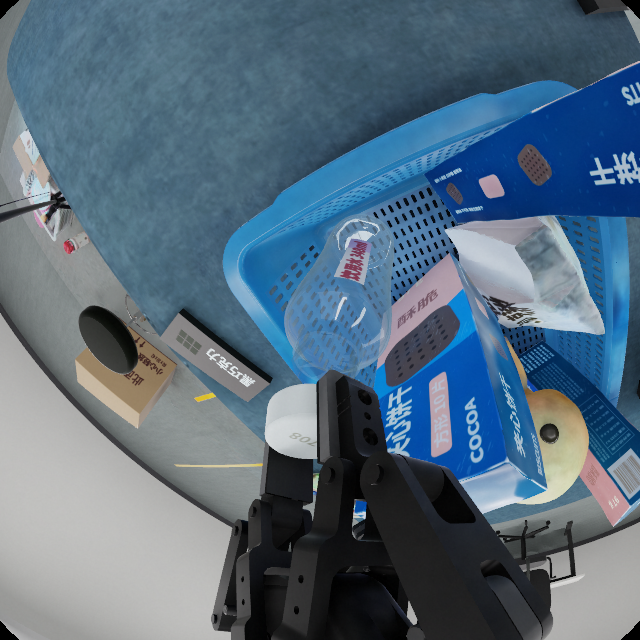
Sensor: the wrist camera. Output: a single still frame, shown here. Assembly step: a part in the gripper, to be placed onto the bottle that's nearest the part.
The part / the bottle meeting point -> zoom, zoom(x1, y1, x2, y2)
zoom(230, 320, 380, 470)
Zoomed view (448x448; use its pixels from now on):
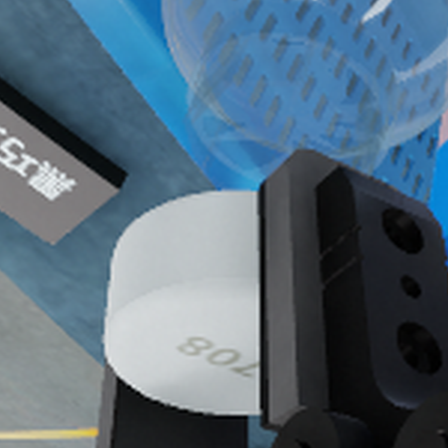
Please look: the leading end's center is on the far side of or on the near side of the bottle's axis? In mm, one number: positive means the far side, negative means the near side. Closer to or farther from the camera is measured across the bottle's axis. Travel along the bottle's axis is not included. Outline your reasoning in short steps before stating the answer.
Leading end at (237, 263), bottle at (277, 152)
Gap along the axis ≈ 18.3 mm
Pushed straight on, it lands at (267, 175)
Its miss has a component of 24.9 px to the far side
Scale that way ≈ 4.35 px/mm
Offset = 24.9 / 4.35 = 5.7 mm
So: +5.7
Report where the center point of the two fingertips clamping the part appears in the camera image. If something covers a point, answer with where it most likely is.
(252, 295)
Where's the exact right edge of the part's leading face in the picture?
(357, 275)
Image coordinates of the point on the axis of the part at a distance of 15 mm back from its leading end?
(237, 353)
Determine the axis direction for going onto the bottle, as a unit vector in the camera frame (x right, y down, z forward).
[0.23, -0.56, 0.80]
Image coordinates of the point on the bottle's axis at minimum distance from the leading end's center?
(248, 241)
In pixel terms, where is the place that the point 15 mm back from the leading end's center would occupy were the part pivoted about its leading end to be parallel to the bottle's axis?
(209, 347)
